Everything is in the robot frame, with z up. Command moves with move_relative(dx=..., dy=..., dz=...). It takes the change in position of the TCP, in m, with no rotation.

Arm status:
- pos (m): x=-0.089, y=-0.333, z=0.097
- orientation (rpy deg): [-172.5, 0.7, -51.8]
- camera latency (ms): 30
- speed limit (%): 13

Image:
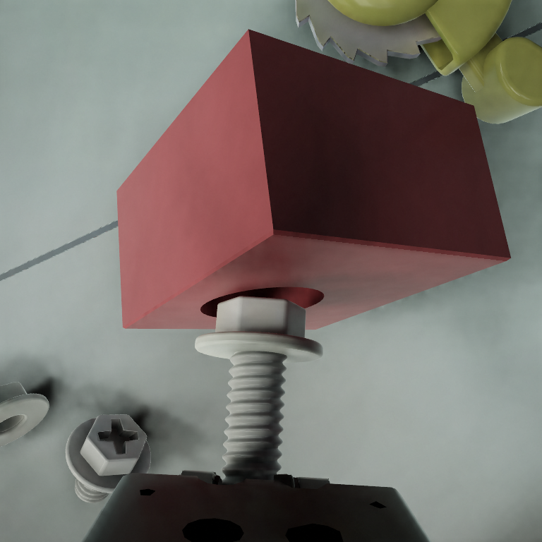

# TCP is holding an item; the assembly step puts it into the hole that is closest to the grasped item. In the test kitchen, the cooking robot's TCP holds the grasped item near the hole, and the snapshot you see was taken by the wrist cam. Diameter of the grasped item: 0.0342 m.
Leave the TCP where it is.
move_relative(dx=0.000, dy=0.000, dz=0.000)
